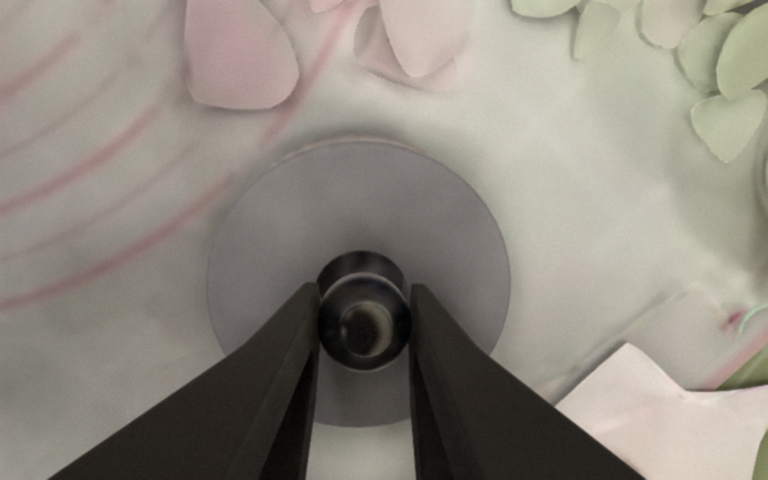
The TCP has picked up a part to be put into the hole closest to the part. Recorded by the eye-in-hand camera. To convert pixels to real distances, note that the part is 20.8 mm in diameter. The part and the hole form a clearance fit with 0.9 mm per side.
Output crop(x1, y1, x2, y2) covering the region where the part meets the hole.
crop(160, 140, 500, 480)
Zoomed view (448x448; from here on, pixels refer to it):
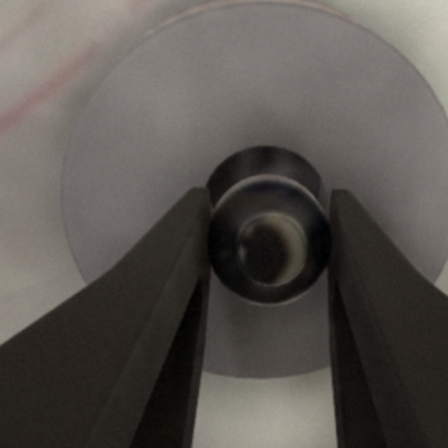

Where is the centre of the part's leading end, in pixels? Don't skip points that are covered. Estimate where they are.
(267, 233)

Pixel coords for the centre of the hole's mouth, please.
(265, 205)

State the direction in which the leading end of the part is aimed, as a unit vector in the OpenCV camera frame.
[-0.06, 0.07, 1.00]

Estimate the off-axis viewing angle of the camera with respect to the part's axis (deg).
4°

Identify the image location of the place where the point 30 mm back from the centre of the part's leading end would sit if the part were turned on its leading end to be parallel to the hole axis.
(273, 321)

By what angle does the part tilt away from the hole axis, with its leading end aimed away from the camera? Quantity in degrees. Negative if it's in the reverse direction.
+19

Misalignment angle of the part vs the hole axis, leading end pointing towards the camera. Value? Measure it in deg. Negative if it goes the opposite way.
-19

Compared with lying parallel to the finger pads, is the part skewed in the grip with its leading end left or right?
left

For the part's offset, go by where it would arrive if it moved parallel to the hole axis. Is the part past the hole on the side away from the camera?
Yes
